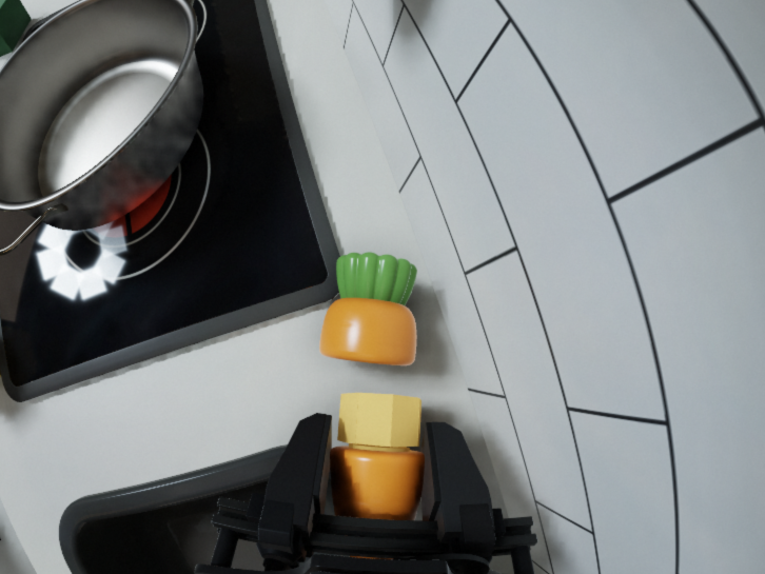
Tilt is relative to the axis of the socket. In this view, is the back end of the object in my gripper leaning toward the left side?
No

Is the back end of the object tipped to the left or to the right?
right

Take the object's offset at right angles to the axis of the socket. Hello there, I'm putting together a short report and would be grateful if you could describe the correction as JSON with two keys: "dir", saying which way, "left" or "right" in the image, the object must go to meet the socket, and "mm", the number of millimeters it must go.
{"dir": "left", "mm": 7}

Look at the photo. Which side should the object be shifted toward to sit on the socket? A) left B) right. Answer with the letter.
A

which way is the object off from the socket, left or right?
right

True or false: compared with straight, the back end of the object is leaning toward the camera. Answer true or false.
true

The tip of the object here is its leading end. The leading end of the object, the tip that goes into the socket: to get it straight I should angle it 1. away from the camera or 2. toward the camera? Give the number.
2

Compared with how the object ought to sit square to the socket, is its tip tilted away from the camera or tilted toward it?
Away from the camera
